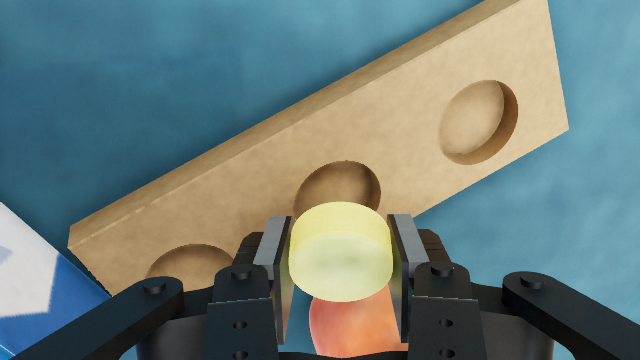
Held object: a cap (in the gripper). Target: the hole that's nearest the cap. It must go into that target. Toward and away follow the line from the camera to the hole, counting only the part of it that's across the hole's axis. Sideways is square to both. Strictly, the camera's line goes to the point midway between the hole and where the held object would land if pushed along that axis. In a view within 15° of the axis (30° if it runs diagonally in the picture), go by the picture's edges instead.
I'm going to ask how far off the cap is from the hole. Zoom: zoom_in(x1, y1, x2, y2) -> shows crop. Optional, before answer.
zoom_in(190, 100, 410, 320)
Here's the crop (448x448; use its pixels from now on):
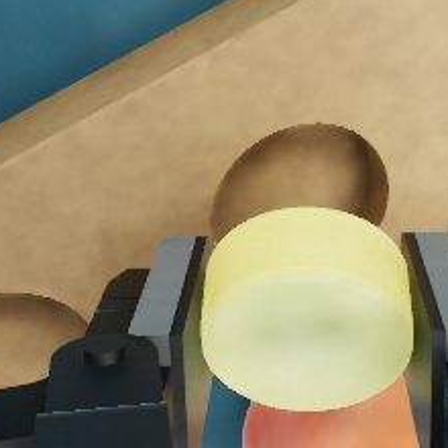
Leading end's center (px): (306, 276)
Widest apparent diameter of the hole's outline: 189 px
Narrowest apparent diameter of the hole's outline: 152 px
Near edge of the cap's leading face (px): (260, 209)
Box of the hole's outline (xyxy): [210, 123, 388, 288]
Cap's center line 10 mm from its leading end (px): (306, 328)
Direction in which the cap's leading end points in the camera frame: [0.03, -0.65, 0.76]
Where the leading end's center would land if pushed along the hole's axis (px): (266, 212)
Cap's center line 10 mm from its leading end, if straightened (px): (331, 315)

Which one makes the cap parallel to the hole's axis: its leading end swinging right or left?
Left

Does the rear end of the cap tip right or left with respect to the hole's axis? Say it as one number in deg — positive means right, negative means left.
-23

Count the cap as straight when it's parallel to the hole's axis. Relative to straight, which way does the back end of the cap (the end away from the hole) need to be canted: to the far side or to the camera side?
Camera side

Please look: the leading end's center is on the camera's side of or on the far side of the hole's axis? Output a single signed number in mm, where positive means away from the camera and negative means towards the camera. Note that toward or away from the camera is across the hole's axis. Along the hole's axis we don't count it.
-3.2

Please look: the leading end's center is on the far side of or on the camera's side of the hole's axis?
Camera's side
